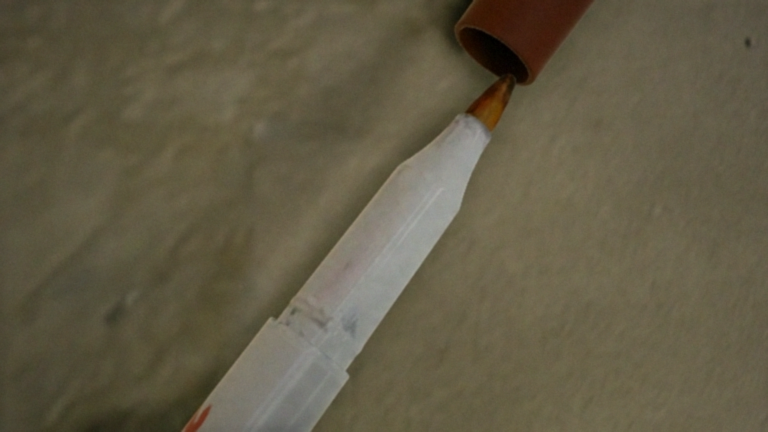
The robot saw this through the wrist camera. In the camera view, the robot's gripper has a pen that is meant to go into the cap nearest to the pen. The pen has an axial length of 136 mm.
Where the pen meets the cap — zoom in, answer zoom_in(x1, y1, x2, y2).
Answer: zoom_in(320, 0, 640, 320)
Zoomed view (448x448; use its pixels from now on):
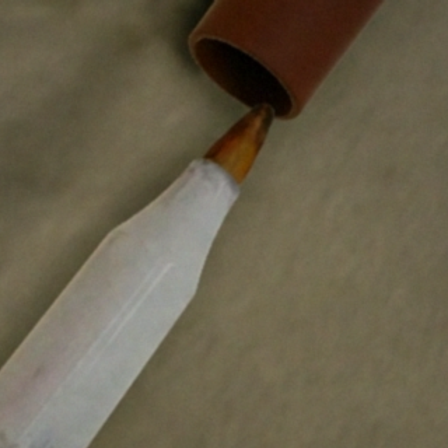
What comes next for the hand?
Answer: Swing the pen's tail end 5° farther from the camera, pivoting on its leading end. Shift the pen 3.0 mm left and 2.3 mm farther from the camera. Then push it straight in.
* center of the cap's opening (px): x=243, y=77
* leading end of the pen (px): x=268, y=106
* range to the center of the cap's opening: 10.3 cm
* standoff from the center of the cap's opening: 1.5 mm
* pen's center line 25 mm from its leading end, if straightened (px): x=79, y=363
